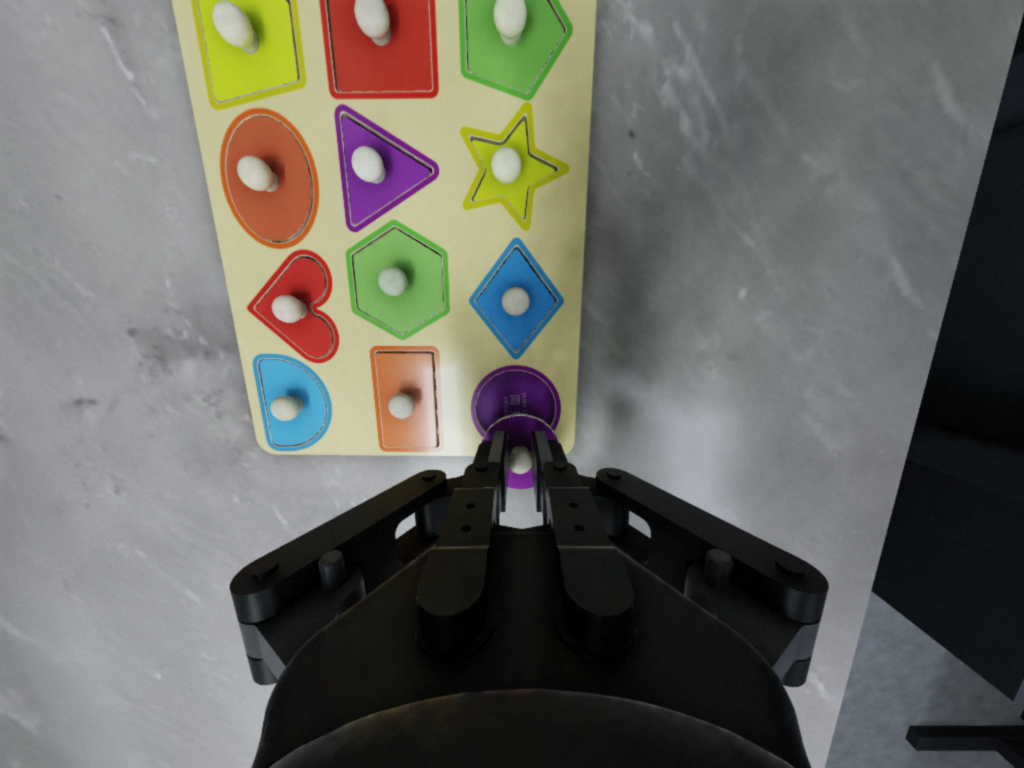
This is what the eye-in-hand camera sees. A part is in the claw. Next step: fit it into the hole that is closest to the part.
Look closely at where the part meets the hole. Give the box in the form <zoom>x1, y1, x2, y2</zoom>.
<zoom>390, 290, 650, 550</zoom>
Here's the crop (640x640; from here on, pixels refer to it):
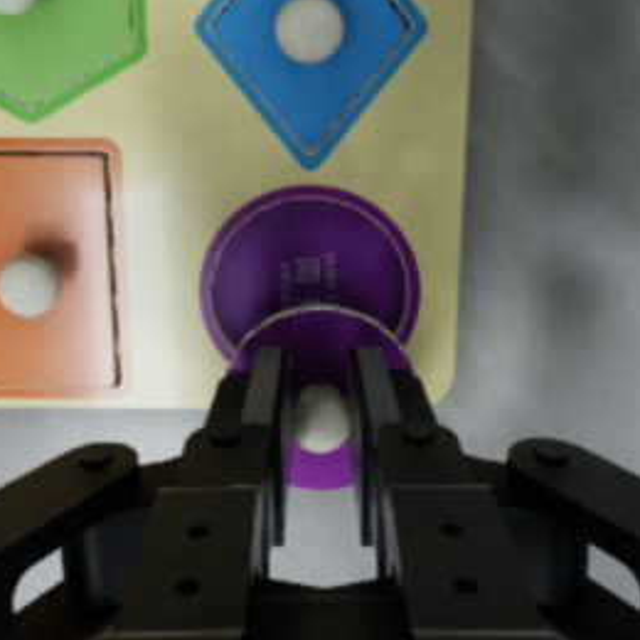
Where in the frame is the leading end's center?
[320, 395]
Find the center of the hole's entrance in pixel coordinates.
[309, 294]
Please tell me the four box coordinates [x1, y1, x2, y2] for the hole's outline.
[213, 200, 407, 385]
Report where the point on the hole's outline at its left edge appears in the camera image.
[211, 294]
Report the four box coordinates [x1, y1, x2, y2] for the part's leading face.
[223, 304, 416, 481]
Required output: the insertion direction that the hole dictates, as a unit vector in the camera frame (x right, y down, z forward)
[0.02, -0.22, 0.98]
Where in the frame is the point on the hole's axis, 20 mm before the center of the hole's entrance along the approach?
[308, 325]
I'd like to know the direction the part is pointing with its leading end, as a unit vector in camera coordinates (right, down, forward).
[0.03, -0.24, 0.97]
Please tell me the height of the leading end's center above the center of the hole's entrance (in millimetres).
6.8
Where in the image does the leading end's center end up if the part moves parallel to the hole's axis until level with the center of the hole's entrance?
[320, 383]
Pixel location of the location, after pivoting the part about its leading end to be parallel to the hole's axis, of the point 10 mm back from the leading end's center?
[320, 417]
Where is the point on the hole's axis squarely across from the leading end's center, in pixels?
[309, 304]
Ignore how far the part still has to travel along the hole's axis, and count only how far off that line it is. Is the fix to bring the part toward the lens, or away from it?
Toward the lens, 21.0 mm.
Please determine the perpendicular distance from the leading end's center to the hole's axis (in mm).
21.1
